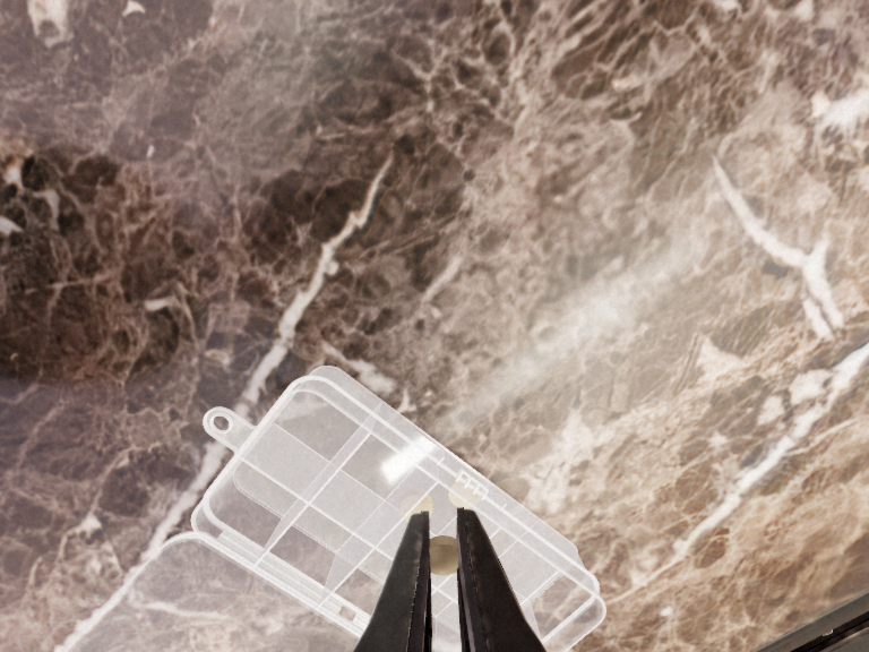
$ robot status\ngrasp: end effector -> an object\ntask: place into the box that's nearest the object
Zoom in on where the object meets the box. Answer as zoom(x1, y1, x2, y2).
zoom(340, 402, 590, 652)
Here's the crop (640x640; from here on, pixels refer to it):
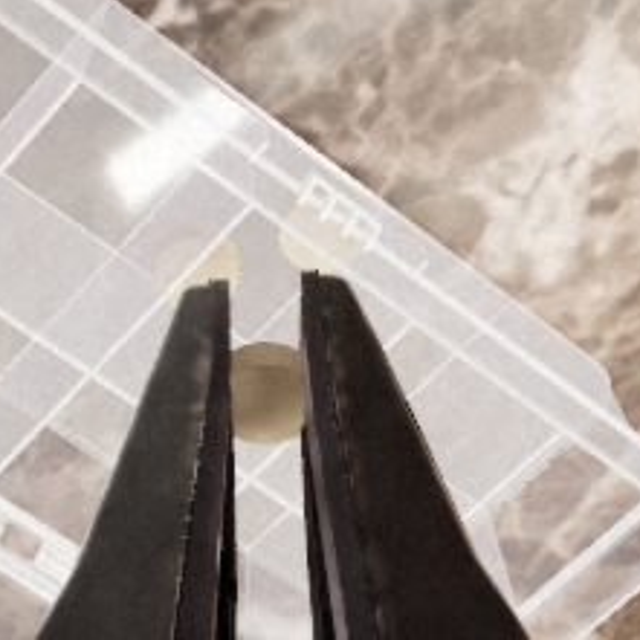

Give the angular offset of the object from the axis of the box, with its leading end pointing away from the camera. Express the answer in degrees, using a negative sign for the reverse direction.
-5

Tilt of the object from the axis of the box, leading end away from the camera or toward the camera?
toward

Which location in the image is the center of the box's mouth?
[251, 347]

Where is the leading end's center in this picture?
[264, 368]

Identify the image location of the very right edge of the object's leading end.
[315, 367]

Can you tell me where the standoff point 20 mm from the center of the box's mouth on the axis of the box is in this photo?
[253, 531]

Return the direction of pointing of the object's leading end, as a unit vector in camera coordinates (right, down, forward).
[0.00, -0.29, 0.96]

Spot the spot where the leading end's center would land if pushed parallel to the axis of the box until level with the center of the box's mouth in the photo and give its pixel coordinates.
[264, 347]

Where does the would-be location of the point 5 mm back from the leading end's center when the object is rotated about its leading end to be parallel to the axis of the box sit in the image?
[265, 409]

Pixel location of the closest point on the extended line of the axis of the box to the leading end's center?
[251, 368]

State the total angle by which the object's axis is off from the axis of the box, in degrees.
5°
